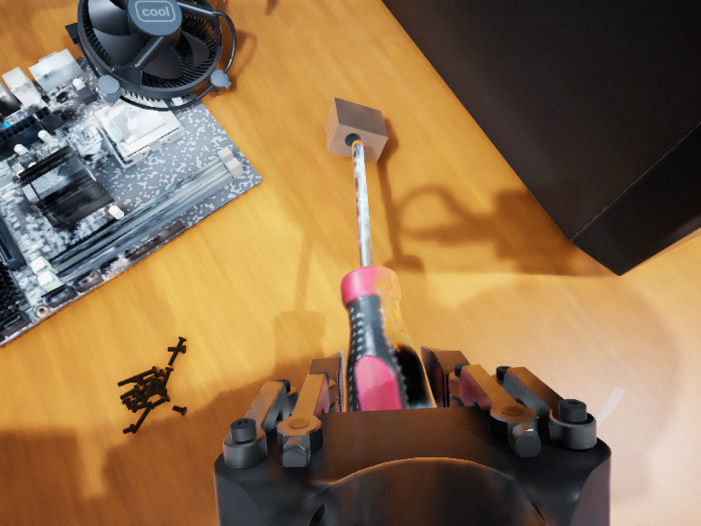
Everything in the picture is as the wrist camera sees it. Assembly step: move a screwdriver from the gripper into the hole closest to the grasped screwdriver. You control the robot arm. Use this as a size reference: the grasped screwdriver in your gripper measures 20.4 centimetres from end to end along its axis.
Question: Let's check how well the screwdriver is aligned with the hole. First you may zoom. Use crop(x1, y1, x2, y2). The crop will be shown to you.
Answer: crop(310, 80, 420, 190)
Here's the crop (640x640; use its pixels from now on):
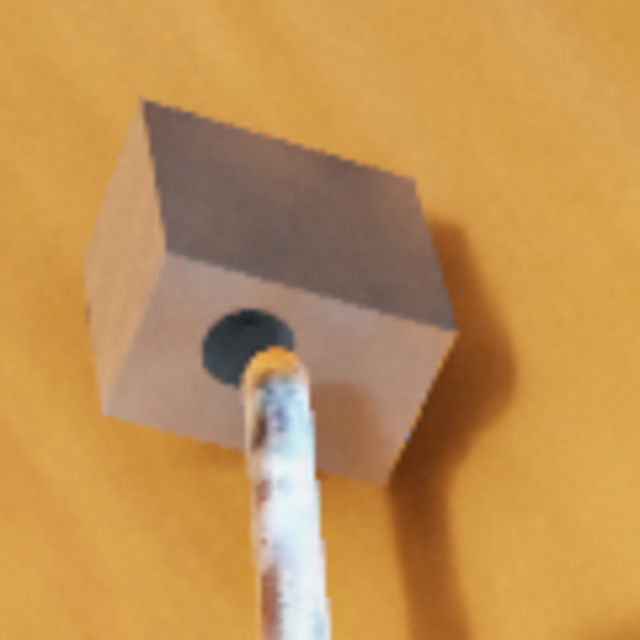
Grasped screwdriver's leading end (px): (272, 365)
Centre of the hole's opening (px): (248, 349)
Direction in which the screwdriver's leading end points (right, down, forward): [-0.10, -0.85, 0.52]
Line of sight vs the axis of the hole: 32.5 degrees
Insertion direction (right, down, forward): [-0.10, -0.71, 0.69]
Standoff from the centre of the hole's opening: 18.6 mm
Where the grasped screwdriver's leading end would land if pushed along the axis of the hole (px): (253, 271)
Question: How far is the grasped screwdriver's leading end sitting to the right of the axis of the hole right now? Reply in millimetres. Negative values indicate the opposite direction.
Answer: +2.3
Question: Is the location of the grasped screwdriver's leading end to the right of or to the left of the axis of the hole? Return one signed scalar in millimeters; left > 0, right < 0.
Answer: -2.3
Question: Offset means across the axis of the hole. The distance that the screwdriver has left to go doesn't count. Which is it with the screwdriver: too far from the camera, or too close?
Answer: Too close to the camera, 9.4 mm.
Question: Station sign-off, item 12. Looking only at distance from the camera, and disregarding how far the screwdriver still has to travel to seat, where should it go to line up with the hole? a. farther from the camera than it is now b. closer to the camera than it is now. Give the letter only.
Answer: a
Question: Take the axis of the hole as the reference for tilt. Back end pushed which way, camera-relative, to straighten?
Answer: Toward the camera.
